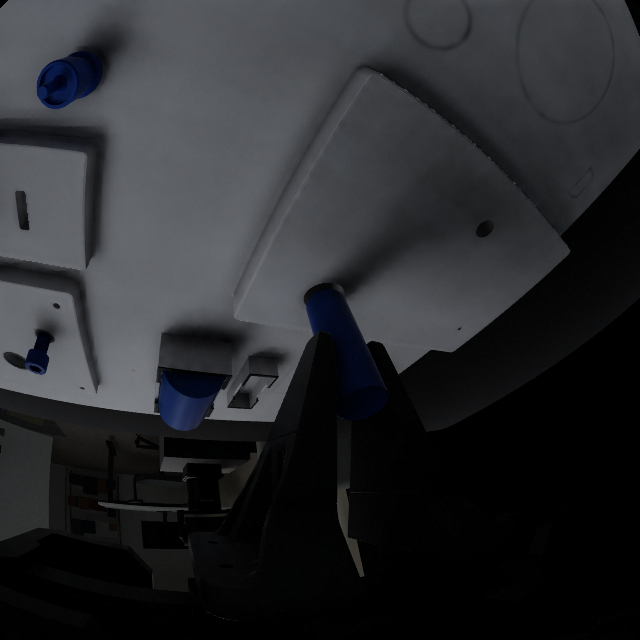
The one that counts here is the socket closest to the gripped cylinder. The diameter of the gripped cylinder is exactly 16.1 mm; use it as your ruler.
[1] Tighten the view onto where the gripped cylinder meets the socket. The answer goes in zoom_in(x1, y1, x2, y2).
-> zoom_in(230, 260, 430, 460)
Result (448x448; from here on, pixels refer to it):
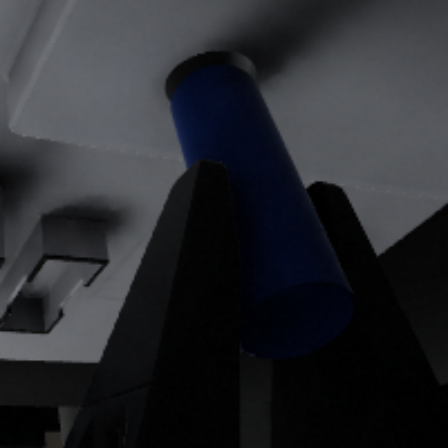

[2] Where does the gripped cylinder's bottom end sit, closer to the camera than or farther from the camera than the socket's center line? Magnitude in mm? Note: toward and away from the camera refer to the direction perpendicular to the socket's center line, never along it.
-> 0.5 mm closer

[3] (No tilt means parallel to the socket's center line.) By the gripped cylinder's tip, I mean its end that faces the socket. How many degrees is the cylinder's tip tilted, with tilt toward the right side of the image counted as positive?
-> -3.9°

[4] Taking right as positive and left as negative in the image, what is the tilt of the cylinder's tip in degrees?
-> -3.9°

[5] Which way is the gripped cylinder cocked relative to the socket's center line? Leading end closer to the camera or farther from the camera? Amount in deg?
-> 15.1° farther

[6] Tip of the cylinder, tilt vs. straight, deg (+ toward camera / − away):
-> -15.1°
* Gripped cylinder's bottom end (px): (214, 101)
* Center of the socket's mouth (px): (211, 82)
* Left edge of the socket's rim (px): (166, 94)
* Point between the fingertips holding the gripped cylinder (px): (244, 181)
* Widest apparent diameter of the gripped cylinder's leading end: 90 px
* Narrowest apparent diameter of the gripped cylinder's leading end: 71 px
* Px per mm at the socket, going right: 5.5
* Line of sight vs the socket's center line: 51.0°
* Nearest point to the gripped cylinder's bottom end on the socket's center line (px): (216, 102)
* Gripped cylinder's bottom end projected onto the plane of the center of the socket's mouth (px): (209, 81)
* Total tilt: 15.6°
